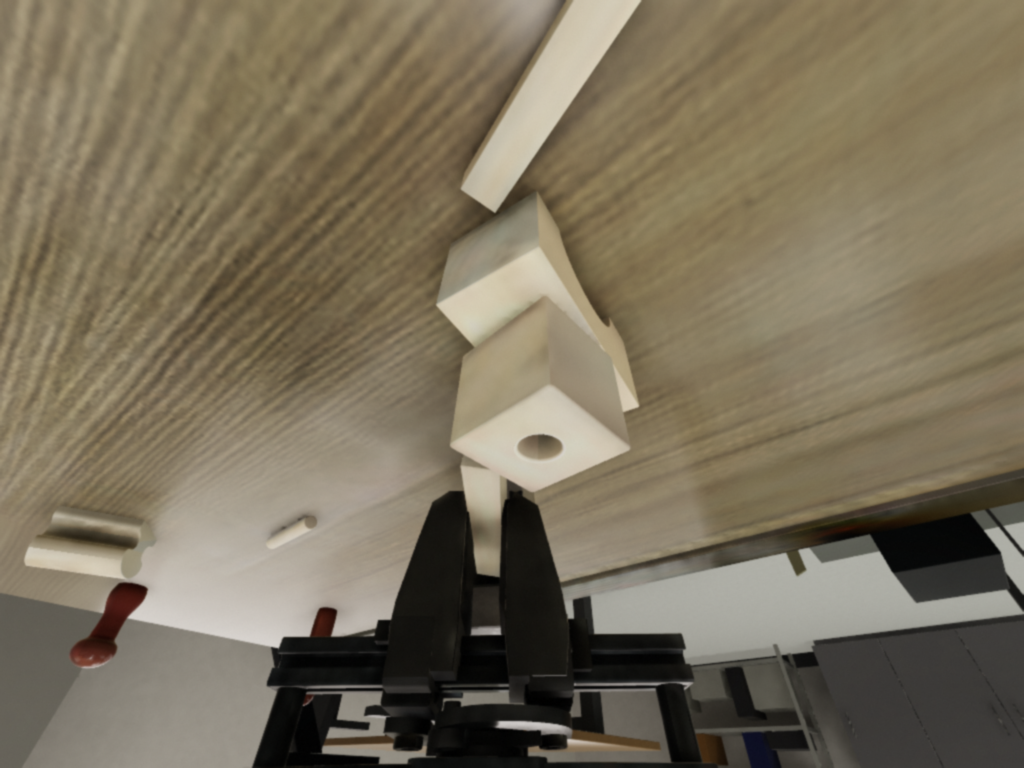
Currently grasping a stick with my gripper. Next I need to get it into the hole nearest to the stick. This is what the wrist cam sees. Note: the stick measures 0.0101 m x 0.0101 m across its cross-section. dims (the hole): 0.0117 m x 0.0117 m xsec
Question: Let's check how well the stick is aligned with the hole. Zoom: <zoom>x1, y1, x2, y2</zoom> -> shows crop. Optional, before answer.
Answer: <zoom>420, 510, 520, 610</zoom>
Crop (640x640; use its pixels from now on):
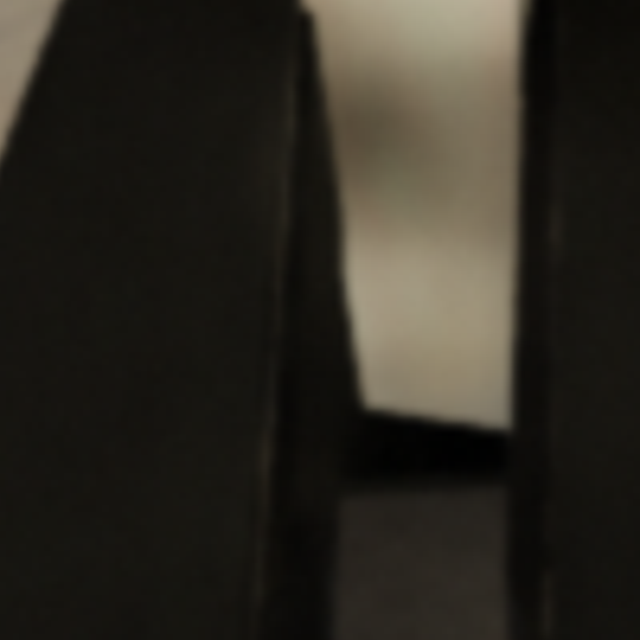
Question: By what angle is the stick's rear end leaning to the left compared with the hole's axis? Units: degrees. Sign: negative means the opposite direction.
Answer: -13
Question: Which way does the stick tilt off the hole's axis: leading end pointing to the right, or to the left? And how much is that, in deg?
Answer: Left, 13 degrees
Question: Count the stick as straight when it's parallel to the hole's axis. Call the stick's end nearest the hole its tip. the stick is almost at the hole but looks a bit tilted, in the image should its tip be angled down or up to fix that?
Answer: its tip should be angled up.
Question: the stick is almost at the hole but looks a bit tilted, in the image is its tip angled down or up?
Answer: its tip is angled down.
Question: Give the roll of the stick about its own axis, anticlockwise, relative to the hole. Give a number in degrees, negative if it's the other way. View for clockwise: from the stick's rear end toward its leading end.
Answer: -7
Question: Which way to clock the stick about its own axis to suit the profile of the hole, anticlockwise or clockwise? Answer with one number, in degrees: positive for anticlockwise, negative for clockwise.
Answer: +7
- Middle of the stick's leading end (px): [464, 334]
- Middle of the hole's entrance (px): [437, 370]
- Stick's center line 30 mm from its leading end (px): [444, 89]
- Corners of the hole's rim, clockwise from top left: [351, 279], [535, 264], [529, 468], [335, 480]
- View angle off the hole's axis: 26 degrees
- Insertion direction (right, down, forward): [0.23, 0.67, 0.70]
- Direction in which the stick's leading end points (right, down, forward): [0.00, 0.71, 0.70]
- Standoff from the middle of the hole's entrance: 3.8 mm
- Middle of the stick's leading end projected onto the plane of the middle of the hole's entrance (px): [482, 358]
